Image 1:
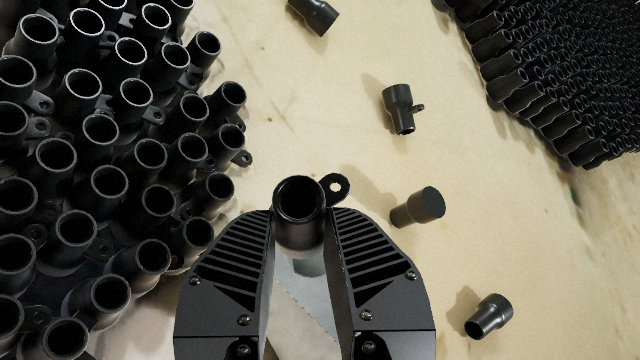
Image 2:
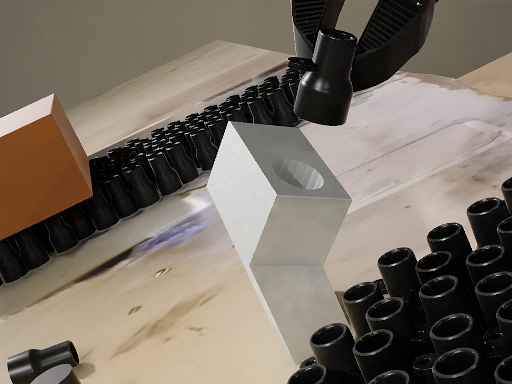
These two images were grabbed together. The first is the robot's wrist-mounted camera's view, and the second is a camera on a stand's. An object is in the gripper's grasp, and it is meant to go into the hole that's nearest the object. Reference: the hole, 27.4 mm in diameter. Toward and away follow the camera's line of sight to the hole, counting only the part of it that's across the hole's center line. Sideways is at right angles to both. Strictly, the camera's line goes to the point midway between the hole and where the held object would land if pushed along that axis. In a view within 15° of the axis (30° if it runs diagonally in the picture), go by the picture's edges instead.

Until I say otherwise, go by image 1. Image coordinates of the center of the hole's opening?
(312, 249)
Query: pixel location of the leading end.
(301, 228)
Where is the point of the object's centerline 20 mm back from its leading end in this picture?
(299, 215)
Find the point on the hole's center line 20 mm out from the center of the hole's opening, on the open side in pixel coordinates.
(305, 237)
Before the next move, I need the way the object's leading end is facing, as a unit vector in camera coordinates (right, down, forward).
[-0.01, 0.34, 0.94]
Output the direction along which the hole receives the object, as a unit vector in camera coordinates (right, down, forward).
[0.15, 0.38, 0.91]
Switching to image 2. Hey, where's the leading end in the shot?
(319, 115)
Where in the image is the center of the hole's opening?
(298, 173)
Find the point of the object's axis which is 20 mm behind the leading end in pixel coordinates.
(328, 76)
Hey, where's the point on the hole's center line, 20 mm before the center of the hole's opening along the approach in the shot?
(311, 140)
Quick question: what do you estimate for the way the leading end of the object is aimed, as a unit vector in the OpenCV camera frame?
[-0.18, 0.89, 0.41]
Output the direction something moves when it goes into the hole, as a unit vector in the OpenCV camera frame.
[-0.30, 0.81, 0.50]
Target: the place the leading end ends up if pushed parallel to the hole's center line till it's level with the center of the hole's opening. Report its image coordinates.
(297, 173)
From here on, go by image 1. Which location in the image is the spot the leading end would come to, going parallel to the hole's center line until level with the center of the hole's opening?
(313, 249)
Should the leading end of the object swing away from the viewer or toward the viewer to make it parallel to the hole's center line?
Toward
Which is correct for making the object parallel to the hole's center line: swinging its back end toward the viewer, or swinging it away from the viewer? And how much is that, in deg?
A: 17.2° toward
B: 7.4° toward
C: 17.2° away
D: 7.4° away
D
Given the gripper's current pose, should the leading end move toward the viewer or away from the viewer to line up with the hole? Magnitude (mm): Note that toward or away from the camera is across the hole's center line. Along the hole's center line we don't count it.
0.5 mm away
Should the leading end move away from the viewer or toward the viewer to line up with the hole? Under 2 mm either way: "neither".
neither
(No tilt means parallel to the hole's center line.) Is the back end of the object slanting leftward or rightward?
It slants rightward.
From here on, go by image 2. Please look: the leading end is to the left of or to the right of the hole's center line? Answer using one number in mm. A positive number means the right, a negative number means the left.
-0.7
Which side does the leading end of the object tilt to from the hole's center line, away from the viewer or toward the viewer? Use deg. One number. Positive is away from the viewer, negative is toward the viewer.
-4.7
